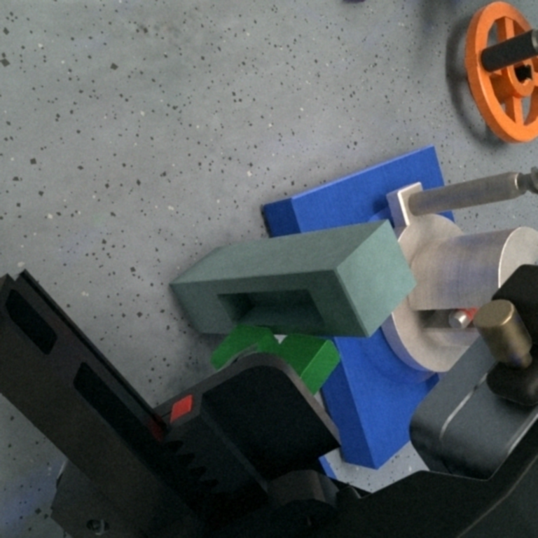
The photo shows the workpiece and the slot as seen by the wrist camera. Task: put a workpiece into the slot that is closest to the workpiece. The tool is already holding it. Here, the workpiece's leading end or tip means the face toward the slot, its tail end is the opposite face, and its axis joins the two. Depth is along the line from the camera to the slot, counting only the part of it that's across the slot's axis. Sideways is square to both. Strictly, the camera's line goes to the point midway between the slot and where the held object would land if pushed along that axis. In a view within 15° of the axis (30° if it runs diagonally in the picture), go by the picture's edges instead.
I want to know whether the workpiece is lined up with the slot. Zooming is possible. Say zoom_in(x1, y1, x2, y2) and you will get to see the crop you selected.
zoom_in(90, 210, 410, 530)
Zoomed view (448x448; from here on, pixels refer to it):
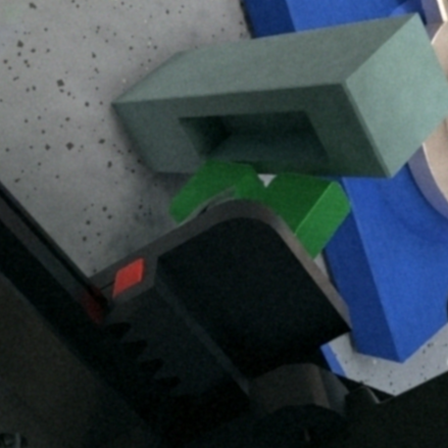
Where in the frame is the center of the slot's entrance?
(247, 137)
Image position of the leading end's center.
(276, 179)
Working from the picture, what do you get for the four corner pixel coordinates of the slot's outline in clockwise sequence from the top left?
(177, 117), (304, 110), (331, 161), (201, 160)
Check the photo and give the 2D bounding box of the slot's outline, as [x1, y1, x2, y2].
[177, 110, 331, 161]
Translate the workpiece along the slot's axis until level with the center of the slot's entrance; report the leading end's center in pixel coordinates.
(282, 173)
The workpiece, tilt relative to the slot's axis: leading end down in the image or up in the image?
up
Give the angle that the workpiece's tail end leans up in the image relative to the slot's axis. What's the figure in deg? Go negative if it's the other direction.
-6.4
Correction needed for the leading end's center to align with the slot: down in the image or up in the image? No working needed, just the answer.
up
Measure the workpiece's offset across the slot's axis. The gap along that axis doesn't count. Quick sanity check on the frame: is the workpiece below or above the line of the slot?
Below
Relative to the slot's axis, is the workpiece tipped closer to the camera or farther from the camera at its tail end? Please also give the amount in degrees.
6.8° farther
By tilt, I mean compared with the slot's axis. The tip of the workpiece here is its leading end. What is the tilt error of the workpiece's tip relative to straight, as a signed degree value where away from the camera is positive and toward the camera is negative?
-6.8°
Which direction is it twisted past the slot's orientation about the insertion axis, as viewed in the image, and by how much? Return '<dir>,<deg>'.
clockwise,5.5
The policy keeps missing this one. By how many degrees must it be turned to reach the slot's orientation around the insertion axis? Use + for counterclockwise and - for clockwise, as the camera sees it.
5.5°
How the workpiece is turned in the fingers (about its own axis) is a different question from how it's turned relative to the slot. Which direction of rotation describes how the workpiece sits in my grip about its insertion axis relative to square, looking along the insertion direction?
Clockwise
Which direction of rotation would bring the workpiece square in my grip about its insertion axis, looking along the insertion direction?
Counterclockwise
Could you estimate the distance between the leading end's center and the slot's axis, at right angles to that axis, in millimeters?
12.9
